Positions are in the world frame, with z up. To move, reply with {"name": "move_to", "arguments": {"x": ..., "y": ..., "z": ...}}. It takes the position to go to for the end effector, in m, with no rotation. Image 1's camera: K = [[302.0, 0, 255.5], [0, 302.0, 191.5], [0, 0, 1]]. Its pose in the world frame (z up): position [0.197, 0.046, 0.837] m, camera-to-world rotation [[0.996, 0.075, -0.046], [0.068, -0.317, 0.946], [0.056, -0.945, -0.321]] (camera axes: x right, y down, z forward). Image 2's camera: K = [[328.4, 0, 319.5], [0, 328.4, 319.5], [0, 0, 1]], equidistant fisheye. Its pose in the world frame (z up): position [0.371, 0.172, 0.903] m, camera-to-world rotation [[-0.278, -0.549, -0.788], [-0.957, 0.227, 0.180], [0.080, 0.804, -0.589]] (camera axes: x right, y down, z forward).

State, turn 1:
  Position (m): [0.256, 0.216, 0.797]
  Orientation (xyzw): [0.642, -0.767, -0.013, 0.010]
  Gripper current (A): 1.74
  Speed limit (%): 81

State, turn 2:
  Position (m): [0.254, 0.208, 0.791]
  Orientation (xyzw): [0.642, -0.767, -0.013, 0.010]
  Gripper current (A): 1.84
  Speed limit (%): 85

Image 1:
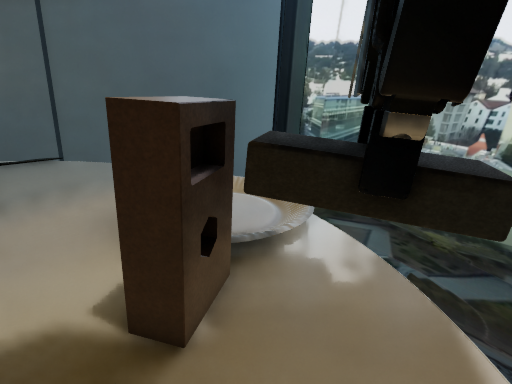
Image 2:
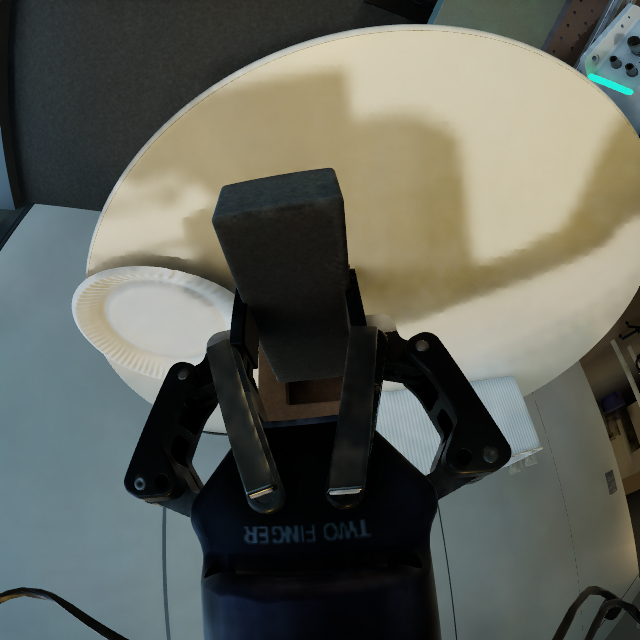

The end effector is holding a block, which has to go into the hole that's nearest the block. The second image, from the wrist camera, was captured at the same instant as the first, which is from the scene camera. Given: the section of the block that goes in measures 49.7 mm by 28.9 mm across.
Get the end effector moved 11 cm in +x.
{"name": "move_to", "arguments": {"x": 0.364, "y": 0.208, "z": 0.791}}
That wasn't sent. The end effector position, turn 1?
[0.256, 0.216, 0.797]
